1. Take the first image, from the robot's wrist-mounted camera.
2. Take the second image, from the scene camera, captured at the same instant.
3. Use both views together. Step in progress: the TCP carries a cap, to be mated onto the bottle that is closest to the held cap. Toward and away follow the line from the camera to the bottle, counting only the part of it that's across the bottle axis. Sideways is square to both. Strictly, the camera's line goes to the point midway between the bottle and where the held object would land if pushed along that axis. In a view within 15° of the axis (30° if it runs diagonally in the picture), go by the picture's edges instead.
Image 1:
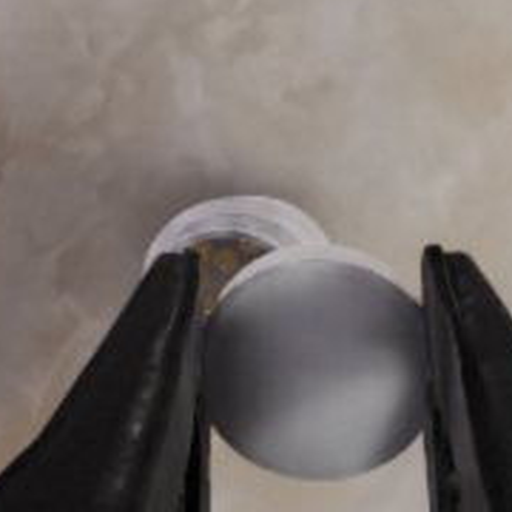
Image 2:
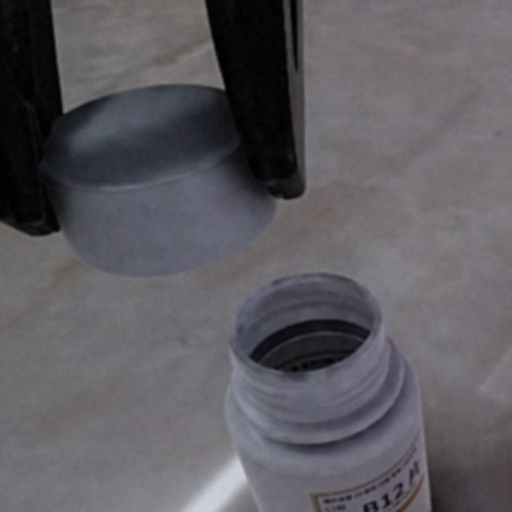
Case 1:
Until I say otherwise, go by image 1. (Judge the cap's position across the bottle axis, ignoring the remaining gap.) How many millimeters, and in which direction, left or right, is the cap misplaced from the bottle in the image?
14.3 mm, right
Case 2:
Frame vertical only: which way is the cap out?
Toward the bottom
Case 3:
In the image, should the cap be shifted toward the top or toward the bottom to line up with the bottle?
Toward the top
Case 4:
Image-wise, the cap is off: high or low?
Low
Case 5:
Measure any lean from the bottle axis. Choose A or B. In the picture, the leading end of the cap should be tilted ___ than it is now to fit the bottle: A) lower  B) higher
A
